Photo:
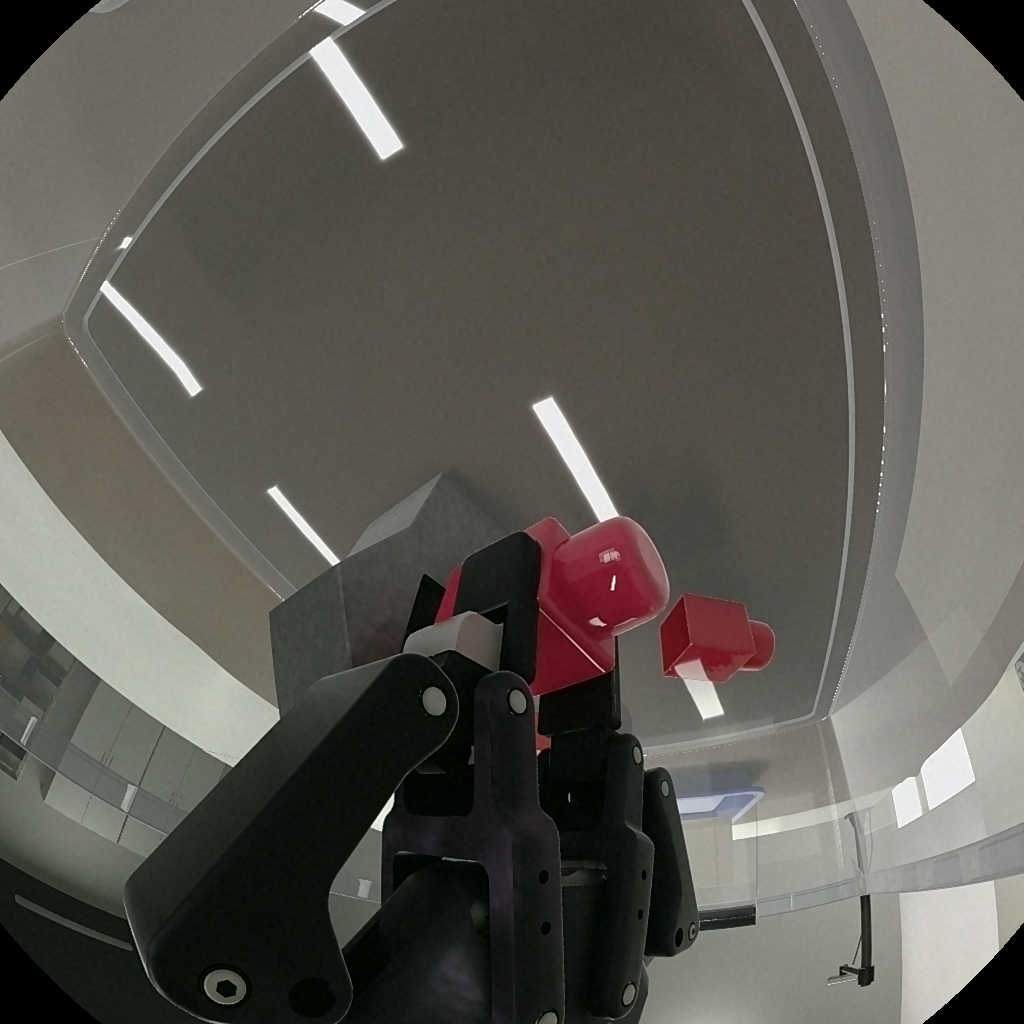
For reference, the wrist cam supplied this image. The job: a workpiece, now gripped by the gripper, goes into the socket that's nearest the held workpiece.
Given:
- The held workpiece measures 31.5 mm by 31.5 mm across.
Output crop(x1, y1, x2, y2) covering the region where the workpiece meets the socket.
crop(290, 430, 750, 890)
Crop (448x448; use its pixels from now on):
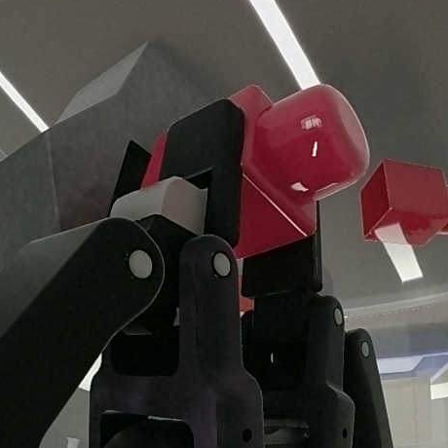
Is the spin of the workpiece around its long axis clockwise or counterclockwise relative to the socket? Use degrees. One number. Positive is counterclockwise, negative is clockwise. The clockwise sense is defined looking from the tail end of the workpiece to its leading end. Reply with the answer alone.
-7
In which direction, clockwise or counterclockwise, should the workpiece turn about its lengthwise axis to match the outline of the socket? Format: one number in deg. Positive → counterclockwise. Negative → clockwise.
7
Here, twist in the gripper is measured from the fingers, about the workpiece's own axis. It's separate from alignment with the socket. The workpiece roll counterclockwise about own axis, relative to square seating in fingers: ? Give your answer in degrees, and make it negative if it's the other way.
-10
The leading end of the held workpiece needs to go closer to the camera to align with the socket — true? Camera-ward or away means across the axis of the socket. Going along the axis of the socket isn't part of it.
No
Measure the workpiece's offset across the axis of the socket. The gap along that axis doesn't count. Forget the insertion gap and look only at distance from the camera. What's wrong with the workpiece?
Too close to the camera.
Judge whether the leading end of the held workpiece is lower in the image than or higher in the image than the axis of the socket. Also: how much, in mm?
1.6 mm lower
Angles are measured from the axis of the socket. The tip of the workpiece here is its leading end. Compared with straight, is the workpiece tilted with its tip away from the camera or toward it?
It's tilted with its tip toward the camera.
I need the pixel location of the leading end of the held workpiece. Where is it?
x=182, y=202
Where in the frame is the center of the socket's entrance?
x=156, y=206
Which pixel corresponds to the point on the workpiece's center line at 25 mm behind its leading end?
x=248, y=173
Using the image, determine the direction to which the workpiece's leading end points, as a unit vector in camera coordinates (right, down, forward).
[-0.76, 0.46, 0.46]
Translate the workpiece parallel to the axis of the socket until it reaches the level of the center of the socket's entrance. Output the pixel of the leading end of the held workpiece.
x=148, y=214
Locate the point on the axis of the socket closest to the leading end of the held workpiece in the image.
x=190, y=194
